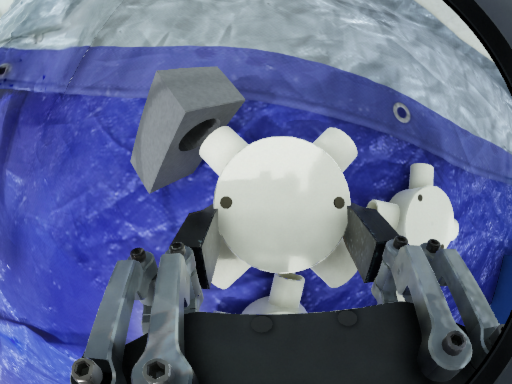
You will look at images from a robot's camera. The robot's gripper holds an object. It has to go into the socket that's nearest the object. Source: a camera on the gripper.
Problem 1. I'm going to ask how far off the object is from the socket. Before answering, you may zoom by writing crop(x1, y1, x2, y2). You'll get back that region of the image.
crop(120, 60, 350, 290)
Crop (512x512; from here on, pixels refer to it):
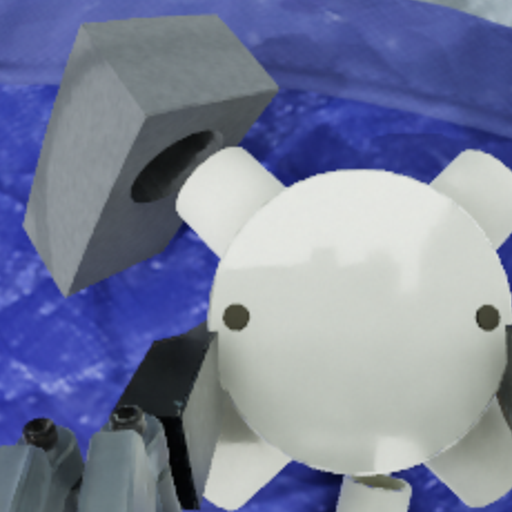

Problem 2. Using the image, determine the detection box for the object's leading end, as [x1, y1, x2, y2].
[175, 145, 244, 214]

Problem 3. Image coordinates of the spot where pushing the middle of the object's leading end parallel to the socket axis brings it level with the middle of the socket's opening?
(194, 158)

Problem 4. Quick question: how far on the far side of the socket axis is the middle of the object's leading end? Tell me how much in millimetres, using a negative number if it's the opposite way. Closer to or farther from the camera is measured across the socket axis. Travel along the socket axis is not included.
2

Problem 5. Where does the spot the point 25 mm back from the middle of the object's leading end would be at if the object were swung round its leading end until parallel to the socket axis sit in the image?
(264, 254)

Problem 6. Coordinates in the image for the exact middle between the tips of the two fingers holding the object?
(355, 311)

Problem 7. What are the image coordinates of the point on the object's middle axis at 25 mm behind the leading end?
(274, 244)

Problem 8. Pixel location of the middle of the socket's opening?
(177, 167)

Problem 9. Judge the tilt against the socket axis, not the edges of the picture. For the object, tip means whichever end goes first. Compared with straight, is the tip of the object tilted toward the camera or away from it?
The tip is tilted 4° away from the camera.

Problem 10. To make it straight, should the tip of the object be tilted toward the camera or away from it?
The tip should be tilted 4° toward the camera.

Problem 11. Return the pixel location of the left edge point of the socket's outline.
(133, 201)

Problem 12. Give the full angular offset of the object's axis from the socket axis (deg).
10
